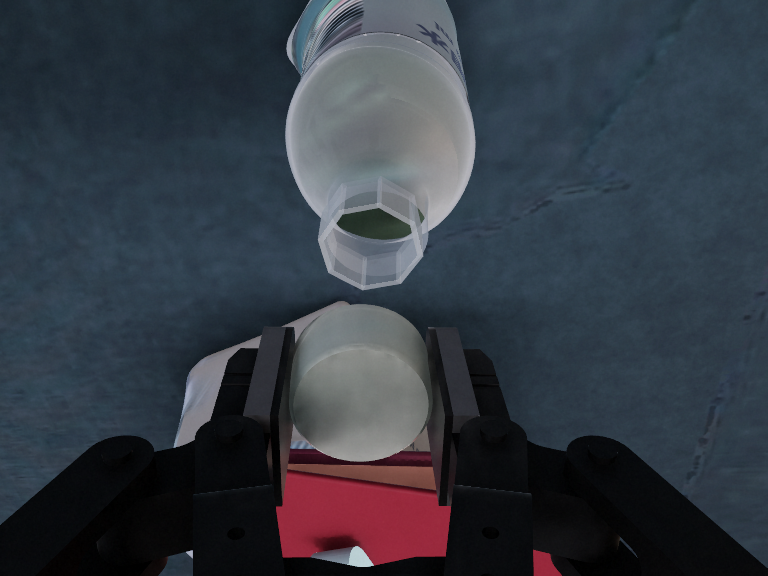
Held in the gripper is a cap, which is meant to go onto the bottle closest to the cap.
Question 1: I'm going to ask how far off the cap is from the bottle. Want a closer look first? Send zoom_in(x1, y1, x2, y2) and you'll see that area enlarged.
zoom_in(180, 120, 520, 460)
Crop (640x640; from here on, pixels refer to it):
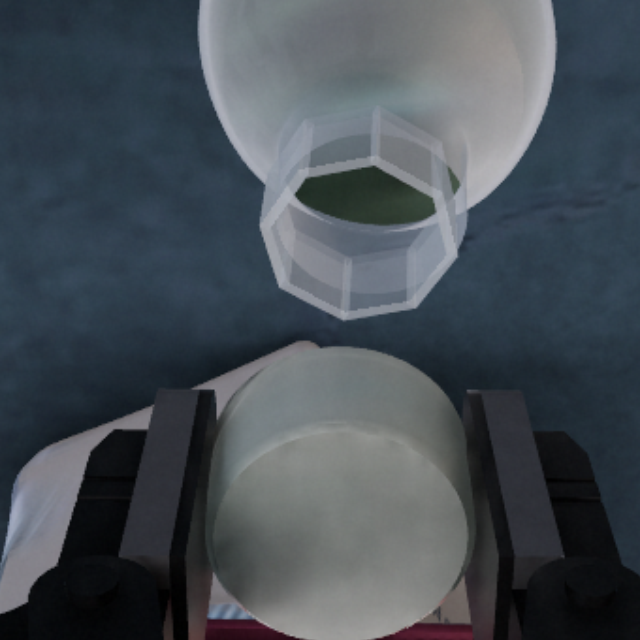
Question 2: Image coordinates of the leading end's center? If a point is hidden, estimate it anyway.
(339, 460)
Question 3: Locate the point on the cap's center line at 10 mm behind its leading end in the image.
(340, 506)
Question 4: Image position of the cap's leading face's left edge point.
(209, 457)
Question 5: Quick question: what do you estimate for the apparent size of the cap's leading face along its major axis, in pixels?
258
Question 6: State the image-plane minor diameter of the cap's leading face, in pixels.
219
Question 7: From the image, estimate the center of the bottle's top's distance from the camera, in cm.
19.6 cm
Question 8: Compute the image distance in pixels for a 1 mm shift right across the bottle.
7.6
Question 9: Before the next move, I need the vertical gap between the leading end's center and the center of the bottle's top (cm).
2.7
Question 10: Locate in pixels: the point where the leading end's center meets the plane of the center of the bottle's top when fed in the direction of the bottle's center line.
(346, 330)
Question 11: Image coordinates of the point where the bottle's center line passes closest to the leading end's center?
(352, 367)
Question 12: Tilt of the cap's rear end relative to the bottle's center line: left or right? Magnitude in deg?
3 deg right
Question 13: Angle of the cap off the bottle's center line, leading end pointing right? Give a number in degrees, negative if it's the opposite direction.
-3
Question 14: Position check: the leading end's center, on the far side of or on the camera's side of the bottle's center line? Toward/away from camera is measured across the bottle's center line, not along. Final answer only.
far side
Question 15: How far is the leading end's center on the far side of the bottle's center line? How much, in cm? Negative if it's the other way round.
1.5
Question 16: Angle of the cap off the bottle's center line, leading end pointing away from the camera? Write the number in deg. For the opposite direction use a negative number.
10
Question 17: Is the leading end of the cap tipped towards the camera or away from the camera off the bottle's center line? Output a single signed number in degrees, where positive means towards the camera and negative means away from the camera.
-10
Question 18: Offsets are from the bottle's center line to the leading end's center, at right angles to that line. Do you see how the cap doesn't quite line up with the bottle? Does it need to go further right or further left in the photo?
It needs to go further right.
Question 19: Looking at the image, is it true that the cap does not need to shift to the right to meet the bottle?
No
